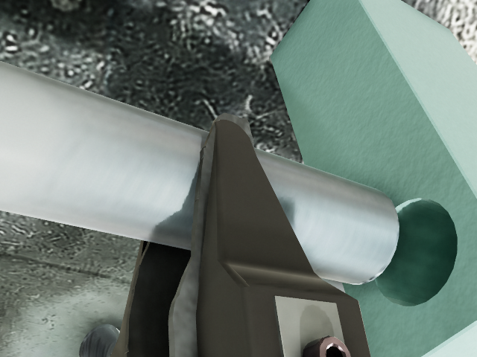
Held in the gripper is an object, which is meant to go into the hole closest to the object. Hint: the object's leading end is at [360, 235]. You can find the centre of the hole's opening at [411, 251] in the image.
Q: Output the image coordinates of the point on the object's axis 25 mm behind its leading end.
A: [267, 209]
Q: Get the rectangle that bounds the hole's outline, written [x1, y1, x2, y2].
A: [371, 197, 457, 306]
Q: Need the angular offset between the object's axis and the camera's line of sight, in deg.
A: 46
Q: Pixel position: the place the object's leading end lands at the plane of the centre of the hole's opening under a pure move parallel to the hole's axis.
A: [372, 239]
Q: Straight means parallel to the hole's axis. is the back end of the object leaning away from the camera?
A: no
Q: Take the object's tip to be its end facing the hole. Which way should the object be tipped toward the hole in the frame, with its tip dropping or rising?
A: dropping
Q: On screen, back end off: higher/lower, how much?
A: Lower, 2°
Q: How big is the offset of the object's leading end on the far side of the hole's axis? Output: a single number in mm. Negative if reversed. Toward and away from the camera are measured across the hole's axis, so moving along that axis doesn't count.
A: 12
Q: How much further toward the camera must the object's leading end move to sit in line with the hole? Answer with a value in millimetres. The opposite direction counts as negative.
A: 12
